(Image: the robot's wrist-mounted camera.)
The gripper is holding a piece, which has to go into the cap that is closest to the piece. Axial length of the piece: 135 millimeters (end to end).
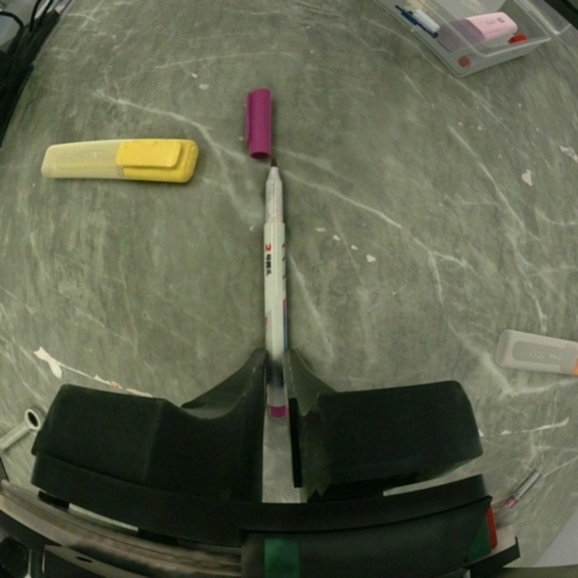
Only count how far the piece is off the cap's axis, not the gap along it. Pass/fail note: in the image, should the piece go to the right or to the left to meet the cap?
To the left
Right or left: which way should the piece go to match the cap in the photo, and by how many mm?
Left, 7.2 mm
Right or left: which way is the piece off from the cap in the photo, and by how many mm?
Right, 7.2 mm
